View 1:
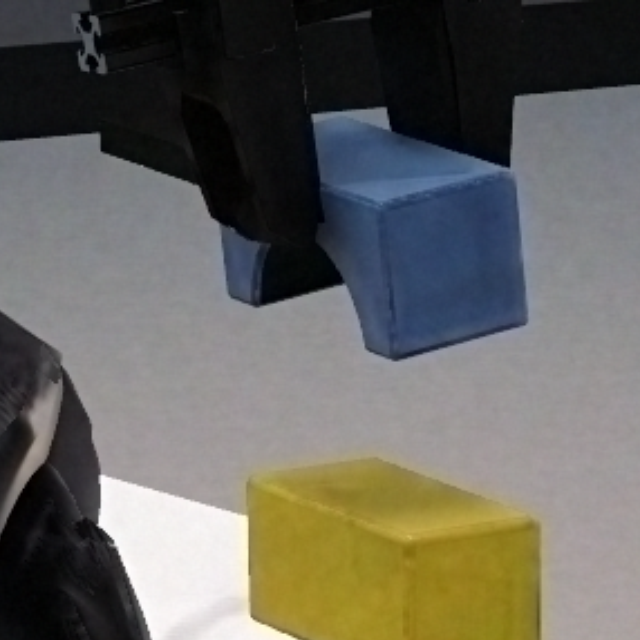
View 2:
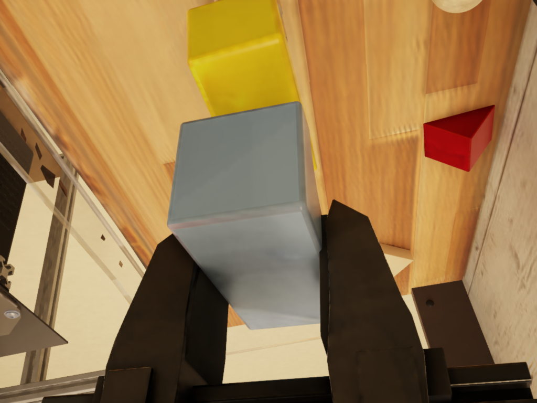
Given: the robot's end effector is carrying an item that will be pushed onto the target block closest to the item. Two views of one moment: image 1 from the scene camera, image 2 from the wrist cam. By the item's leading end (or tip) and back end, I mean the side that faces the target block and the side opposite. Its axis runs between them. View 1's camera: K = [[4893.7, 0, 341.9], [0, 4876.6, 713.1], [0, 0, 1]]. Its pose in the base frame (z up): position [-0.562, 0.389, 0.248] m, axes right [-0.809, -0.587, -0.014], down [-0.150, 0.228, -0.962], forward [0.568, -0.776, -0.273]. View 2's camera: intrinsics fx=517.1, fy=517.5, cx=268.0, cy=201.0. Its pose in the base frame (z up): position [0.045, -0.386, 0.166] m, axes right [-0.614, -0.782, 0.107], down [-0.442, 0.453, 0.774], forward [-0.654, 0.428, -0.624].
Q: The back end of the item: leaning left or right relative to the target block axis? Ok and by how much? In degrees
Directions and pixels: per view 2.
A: left, 7°
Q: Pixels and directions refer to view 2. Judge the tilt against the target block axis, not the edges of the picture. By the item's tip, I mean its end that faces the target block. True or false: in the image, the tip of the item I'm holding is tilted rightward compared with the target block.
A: True
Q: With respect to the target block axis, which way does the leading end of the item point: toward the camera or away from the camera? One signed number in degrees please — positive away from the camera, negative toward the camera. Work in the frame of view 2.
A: -3
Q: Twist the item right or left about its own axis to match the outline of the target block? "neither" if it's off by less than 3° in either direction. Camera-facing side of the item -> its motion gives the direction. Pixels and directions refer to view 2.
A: neither
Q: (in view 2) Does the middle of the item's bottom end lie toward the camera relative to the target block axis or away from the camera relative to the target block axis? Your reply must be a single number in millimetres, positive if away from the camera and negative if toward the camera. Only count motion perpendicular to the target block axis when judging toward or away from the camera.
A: -7.7
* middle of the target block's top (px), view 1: (390, 494)
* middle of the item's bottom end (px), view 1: (375, 312)
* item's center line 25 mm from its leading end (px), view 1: (362, 180)
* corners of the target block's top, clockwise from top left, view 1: (242, 472), (376, 454), (544, 516), (406, 537)
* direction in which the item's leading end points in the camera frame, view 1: [0.10, 0.93, 0.36]
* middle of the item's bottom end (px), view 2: (271, 185)
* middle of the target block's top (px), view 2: (260, 124)
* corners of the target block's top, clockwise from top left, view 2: (185, 62), (283, 35), (319, 172), (243, 191)
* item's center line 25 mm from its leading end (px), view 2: (271, 266)
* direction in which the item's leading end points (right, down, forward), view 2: [0.00, -0.82, 0.57]
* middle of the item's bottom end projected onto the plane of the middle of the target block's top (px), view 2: (259, 106)
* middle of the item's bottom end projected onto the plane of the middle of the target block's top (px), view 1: (377, 485)
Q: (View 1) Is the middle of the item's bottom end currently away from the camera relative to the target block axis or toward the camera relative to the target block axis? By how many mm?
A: away, 7.3 mm
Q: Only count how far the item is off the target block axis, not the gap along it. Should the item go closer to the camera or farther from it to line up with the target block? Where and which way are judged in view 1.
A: Closer
